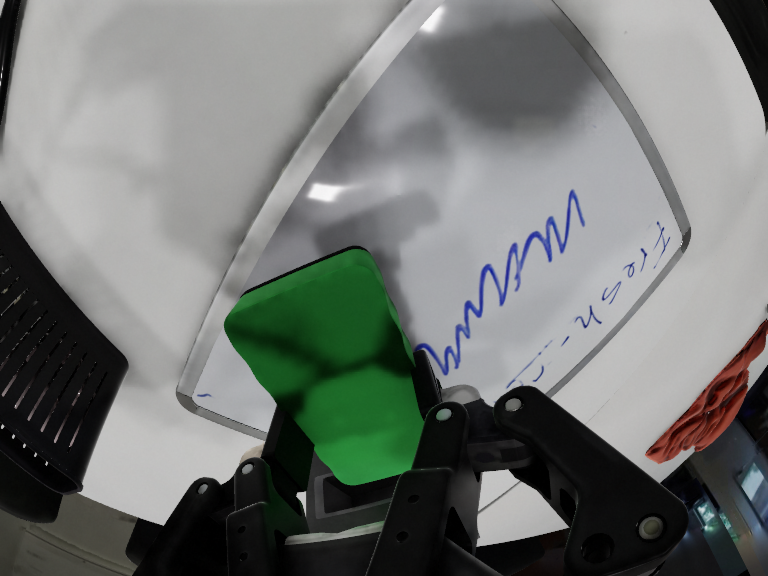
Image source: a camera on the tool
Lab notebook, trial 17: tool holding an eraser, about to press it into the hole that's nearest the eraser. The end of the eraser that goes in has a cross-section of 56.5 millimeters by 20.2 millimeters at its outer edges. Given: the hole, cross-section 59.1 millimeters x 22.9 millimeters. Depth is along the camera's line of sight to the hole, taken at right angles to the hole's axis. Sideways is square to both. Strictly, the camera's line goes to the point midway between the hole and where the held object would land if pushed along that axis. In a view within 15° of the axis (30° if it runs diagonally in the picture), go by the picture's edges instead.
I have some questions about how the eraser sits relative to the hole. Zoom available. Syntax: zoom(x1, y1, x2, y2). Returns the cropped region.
zoom(190, 176, 590, 576)
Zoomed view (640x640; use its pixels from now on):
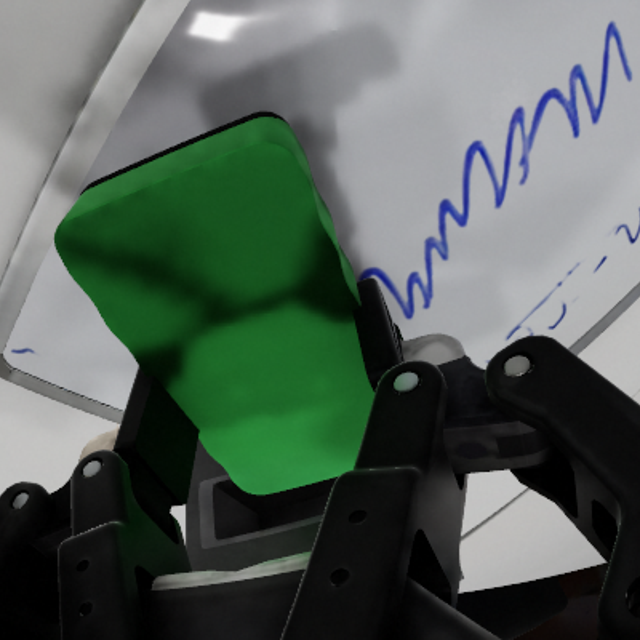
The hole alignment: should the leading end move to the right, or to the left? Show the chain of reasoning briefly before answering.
Leading end at [331, 454], hole at [289, 491]
Gap along the axis ≈ 9.9 mm
Pushed straight in, it lands at [342, 465]
Its miss has a component of 54.3 px to the right
Scale that way ≈ 3.01 px/mm
Offset = 54.3 / 3.01 = 18.0 mm
Answer: left
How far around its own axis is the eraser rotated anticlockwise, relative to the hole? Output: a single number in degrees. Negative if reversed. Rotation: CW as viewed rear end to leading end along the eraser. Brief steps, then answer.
Across its leading end, its midline runs from [258, 473] to [407, 429]
Matched to the hole, that would run from [258, 473] to [407, 429]
So it's rolled about 0°
Answer: 0
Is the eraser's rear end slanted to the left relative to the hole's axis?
no
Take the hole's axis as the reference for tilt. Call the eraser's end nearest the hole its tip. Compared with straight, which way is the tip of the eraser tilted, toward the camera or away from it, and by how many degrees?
Toward the camera, 4°
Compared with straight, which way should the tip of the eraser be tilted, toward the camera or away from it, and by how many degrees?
Away from the camera, 4°
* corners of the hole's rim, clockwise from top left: [212, 483], [367, 435], [381, 495], [214, 541]
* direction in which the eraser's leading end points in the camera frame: [0.36, 0.84, 0.41]
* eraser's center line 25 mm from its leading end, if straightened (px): [296, 418]
